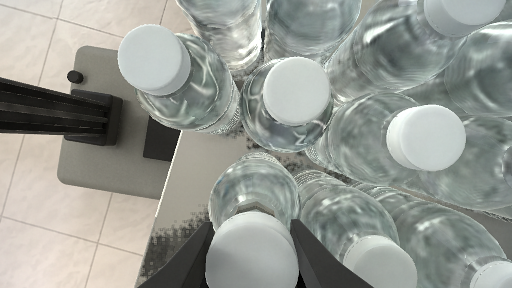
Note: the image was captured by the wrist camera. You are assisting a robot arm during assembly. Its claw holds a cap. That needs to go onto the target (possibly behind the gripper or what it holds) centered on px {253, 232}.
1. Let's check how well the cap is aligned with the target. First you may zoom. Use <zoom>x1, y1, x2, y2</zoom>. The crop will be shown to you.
<zoom>180, 140, 320, 280</zoom>
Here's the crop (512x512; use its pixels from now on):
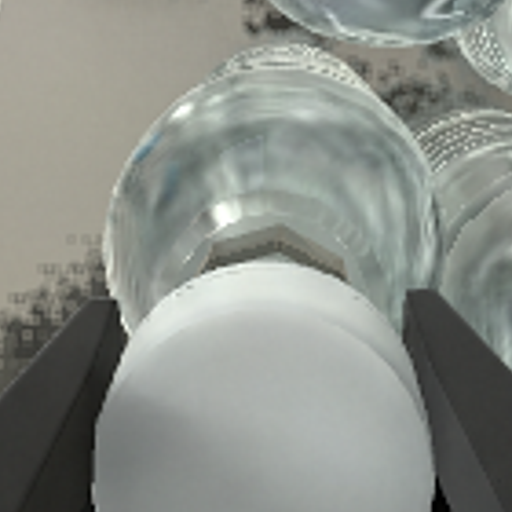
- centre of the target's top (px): (268, 337)
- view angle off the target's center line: 16°
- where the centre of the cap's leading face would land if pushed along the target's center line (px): (272, 324)
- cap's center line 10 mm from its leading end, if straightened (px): (262, 453)
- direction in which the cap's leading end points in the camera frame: [0.01, -0.04, 1.00]
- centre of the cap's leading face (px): (265, 412)
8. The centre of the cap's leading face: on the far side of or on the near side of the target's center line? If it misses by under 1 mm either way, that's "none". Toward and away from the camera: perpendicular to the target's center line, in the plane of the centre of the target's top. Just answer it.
near side
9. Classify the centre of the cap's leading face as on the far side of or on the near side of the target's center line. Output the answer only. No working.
near side
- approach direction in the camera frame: [0.01, -0.01, 1.00]
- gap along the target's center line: 30 mm
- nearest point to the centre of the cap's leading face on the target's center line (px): (261, 429)
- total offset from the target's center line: 2 mm
